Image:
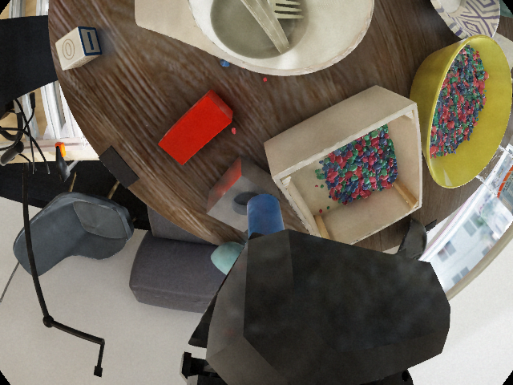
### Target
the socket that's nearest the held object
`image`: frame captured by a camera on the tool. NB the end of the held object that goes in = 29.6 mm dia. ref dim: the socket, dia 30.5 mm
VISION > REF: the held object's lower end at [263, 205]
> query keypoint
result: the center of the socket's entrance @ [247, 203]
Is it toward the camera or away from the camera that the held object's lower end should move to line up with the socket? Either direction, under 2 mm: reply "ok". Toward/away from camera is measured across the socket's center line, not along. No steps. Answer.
Away
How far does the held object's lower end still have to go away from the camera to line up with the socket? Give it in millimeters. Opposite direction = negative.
+4
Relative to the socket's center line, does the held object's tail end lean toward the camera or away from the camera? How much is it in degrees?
Away, 3 degrees
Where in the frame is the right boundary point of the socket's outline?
[263, 202]
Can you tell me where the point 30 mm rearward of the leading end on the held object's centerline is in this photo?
[266, 231]
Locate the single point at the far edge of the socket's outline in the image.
[248, 215]
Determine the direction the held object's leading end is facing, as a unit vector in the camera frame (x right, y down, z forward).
[-0.07, -0.66, 0.75]
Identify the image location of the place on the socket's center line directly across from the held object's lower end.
[247, 211]
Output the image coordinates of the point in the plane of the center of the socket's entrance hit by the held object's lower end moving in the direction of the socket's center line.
[261, 198]
